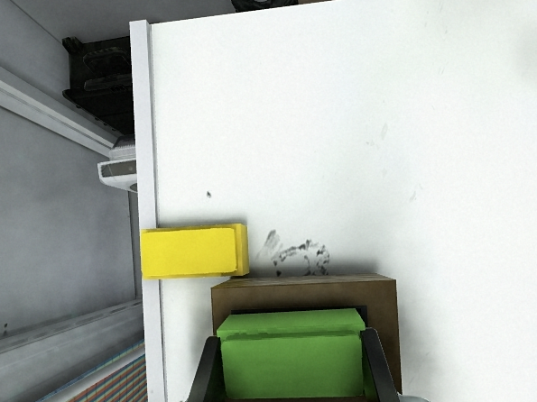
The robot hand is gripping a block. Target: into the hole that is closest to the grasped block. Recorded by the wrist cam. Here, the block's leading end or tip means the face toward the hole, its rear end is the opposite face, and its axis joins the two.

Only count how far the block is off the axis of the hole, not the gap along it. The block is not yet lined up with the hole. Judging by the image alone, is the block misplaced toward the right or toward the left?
Toward the left
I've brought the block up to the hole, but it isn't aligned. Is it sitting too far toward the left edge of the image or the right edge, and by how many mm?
The left edge, 3.1 mm
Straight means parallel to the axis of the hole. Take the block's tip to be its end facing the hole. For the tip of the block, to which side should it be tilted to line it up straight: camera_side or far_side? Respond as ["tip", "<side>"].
["tip", "far_side"]
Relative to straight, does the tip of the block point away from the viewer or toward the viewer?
toward
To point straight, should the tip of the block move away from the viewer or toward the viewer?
away
